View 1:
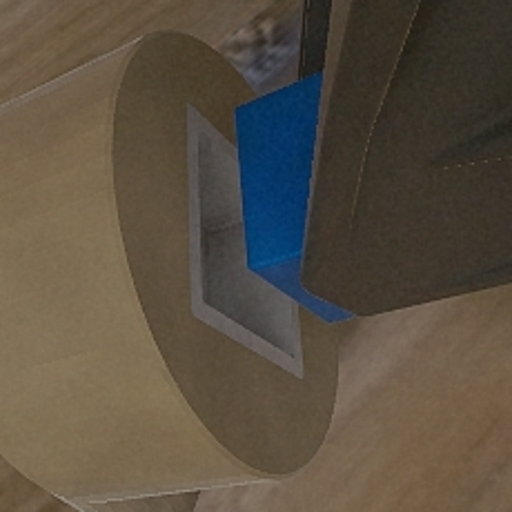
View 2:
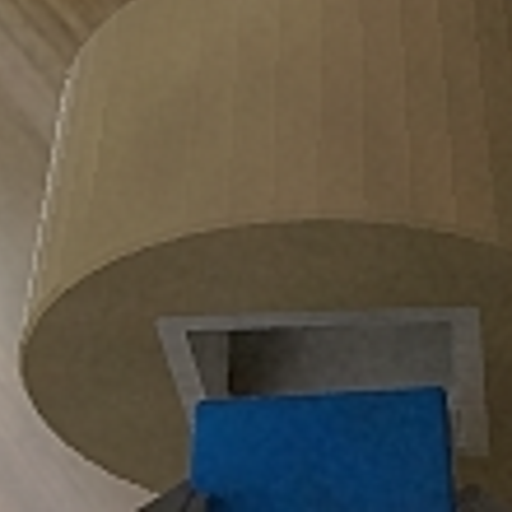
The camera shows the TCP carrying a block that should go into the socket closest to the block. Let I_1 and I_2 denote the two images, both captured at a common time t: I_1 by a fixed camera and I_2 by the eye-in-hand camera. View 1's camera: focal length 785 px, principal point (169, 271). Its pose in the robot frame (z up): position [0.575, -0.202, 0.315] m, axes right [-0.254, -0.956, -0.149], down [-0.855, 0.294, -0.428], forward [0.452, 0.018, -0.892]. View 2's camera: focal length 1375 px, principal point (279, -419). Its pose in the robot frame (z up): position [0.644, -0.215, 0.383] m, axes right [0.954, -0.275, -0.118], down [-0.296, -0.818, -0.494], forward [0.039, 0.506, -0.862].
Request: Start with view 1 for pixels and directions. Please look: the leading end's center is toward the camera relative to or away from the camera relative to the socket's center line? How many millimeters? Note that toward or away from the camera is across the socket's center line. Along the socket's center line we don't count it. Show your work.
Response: View 1: leading end at (281, 220), socket at (248, 246)
View 2: leading end at (333, 449), socket at (330, 390)
Let g be the gap along the axis, d the offset away from view 1's camera, and s the offset downward in view 1
s ≈ -2.4 mm
In view 1 it looks 5.7 mm out along the axis: 0.91 g + 0.41 d = 5.7
In view 2 it looks 0.3 mm across the axis (right is positive): 0.59 d - 0.81 s = 0.3
Solving: g = 7.5 mm, d = -2.8 mm
Answer: toward, 2.8 mm
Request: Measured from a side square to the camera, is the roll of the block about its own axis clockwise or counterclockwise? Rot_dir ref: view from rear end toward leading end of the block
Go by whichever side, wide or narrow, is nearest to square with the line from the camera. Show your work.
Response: Across its leading end, its midline runs from (273, 146) to (290, 300)
Square to the camera, that would run from (254, 137) to (308, 302)
So it's rolled about 30° clockwise
Answer: clockwise
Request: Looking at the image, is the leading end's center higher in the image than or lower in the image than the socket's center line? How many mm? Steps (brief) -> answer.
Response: Leading end at (281, 220), socket at (248, 246)
Gap along the axis ≈ 7.4 mm
Pushed straight in, it lands at (236, 233)
Its miss has a component of 15.7 px up in the image
Scale that way ≈ 6.63 px/mm
Offset = 15.7 / 6.63 = 2.4 mm
Answer: higher, 2.4 mm
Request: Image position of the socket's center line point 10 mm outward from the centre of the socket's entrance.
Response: (308, 228)
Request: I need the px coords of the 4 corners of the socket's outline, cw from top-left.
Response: (197, 125), (282, 205), (295, 359), (202, 301)
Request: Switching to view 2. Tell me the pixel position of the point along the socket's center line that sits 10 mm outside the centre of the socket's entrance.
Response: (331, 492)
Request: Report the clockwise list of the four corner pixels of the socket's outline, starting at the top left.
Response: (184, 330), (452, 321), (464, 446), (222, 452)
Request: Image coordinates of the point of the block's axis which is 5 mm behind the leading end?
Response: (334, 503)
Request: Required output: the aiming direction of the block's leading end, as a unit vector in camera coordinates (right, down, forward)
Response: [0.01, -0.57, 0.82]
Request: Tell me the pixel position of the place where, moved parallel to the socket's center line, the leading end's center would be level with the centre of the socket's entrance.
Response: (333, 374)
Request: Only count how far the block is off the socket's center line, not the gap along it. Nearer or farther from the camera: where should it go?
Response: farther
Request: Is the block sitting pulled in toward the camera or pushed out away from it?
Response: Pulled in toward the camera, 3.6 mm.
